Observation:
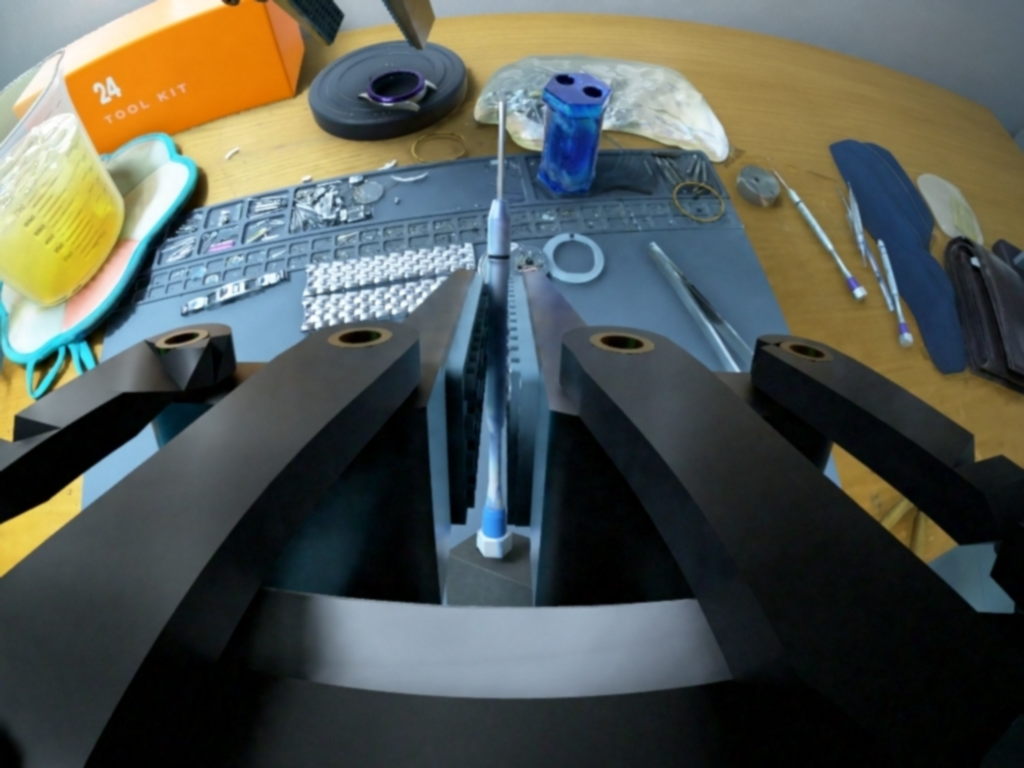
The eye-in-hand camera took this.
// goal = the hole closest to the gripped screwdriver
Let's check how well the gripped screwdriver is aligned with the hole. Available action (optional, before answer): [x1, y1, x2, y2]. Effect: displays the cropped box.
[380, 410, 580, 610]
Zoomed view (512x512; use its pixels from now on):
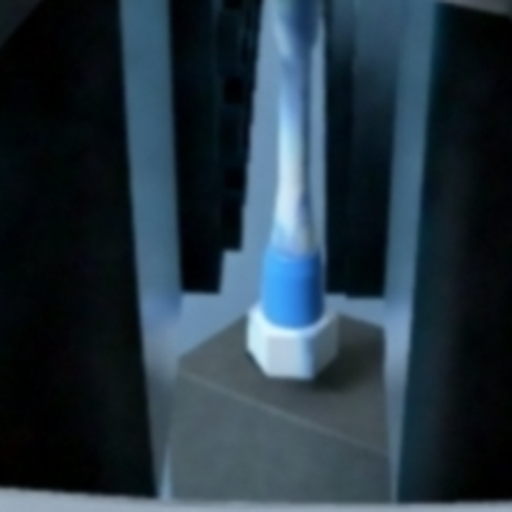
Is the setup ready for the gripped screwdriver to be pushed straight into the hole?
Not yet. Swing the gripped screwdriver's rear end 8° farther from the camera, pivoting on its leading end. Shift the gripped screwdriver 6.9 mm farther from the camera. Then push it straight in.
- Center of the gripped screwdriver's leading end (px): (292, 354)
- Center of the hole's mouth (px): (290, 356)
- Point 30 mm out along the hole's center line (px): (294, 113)
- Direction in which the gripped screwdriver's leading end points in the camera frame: [-0.03, 0.94, 0.33]
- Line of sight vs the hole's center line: 59°
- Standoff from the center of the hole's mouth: 4.3 mm
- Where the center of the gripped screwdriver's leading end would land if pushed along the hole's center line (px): (292, 387)
